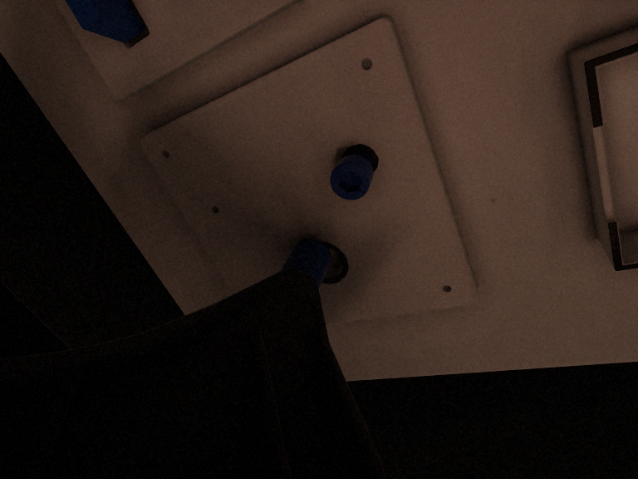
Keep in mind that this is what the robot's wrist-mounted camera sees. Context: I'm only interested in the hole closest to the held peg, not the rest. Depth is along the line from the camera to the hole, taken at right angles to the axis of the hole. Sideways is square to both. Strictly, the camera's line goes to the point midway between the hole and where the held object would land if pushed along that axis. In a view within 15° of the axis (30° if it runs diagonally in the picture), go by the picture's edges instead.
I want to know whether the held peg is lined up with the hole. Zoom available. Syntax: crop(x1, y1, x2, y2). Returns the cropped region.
crop(250, 190, 370, 310)
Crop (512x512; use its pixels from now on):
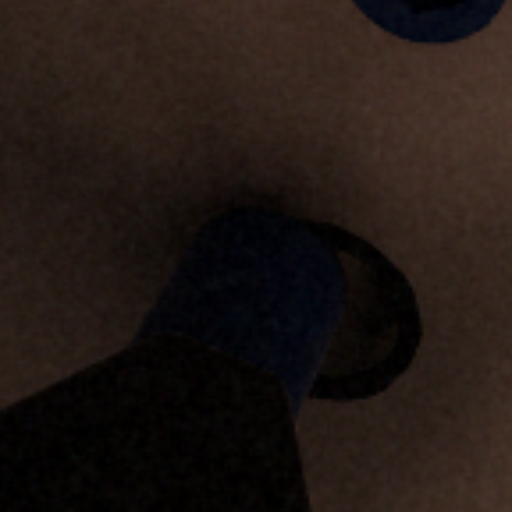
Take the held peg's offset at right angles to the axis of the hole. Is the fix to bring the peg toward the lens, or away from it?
Away from the lens, 5.2 mm.
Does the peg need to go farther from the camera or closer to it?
Farther from the camera, by 5.2 mm.
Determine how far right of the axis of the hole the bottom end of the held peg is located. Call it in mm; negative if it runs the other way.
-5.8
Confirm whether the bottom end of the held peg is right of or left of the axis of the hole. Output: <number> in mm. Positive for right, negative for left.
-5.8
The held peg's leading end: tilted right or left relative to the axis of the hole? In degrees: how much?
Left, 0.6 degrees
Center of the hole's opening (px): [315, 313]
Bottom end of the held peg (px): [267, 276]
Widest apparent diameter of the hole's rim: 170 px
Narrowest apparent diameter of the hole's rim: 132 px
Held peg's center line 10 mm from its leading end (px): [236, 335]
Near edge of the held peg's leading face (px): [298, 215]
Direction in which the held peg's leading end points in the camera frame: [0.27, -0.51, 0.82]
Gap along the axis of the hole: 4.9 mm
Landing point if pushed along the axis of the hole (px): [282, 250]
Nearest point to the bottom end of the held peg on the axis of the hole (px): [301, 340]
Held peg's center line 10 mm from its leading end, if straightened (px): [235, 335]
